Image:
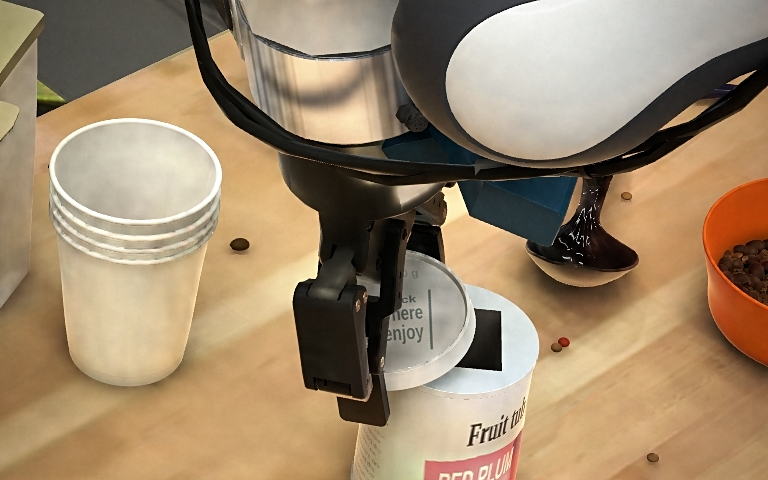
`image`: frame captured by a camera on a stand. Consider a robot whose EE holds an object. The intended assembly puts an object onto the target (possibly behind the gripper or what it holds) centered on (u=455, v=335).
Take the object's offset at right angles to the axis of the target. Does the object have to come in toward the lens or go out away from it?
out
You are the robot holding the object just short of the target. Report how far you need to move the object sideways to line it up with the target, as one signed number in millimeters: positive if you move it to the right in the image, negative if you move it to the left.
+31.3 mm
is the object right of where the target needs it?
no
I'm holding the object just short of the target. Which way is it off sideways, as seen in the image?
Left.
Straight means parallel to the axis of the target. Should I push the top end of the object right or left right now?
Right
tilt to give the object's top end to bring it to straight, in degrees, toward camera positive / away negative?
-8°
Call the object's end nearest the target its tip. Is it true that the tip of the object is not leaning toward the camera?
Yes
